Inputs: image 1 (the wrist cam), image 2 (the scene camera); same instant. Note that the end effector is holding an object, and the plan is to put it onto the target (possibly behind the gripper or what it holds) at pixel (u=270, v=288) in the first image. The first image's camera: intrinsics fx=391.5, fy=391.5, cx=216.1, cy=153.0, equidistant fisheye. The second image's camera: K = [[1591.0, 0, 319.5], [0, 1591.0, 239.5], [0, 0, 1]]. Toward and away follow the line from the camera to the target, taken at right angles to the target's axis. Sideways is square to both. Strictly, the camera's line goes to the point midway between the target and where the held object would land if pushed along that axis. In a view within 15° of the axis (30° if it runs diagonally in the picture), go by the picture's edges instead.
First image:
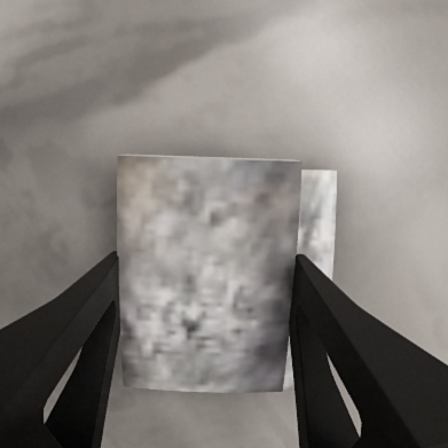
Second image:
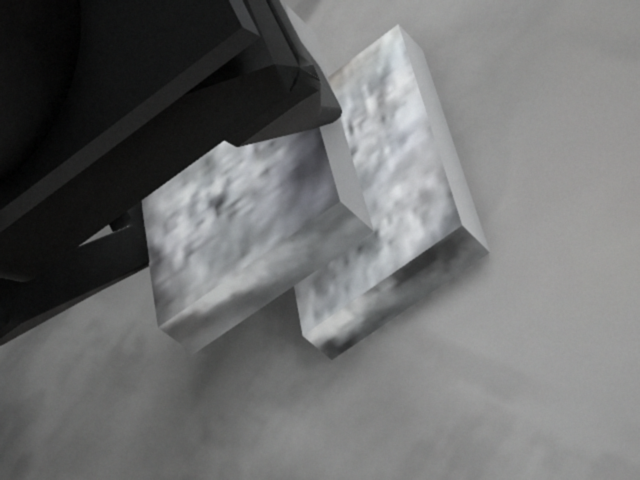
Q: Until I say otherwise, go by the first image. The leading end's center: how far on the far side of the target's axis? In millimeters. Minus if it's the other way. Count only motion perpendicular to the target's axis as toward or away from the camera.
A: -11.5
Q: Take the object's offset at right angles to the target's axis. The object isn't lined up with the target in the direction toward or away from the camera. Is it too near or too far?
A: Too near
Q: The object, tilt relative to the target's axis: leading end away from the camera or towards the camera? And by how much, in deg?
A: 5 deg towards
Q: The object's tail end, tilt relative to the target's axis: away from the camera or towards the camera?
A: away
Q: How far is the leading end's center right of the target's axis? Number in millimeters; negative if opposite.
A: -19.4
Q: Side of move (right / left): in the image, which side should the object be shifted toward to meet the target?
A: Right
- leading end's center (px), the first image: (206, 274)
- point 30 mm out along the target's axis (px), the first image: (285, 319)
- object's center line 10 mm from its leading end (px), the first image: (205, 285)
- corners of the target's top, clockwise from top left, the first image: (209, 166), (337, 169), (322, 388), (204, 391)
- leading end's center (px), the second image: (257, 185)
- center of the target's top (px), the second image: (353, 169)
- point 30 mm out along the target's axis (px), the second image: (269, 89)
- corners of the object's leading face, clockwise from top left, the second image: (160, 146), (314, 32), (374, 231), (194, 353)
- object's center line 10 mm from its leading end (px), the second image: (230, 162)
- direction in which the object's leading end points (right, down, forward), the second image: [0.60, 0.51, 0.62]
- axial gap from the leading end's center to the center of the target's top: 7.8 mm
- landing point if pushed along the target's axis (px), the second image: (278, 204)
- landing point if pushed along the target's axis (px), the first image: (206, 268)
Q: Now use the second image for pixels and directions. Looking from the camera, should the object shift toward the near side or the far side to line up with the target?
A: Near side
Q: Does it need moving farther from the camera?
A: No.
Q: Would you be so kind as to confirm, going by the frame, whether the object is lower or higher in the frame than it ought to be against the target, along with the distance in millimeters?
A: Lower, 17.8 mm
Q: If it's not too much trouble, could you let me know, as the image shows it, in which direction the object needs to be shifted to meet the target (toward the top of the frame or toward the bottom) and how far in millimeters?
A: Toward the top of the frame, 17.8 mm
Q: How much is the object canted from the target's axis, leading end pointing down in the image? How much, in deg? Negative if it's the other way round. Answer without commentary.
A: -1
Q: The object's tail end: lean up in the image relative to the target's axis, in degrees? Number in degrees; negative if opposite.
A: -1
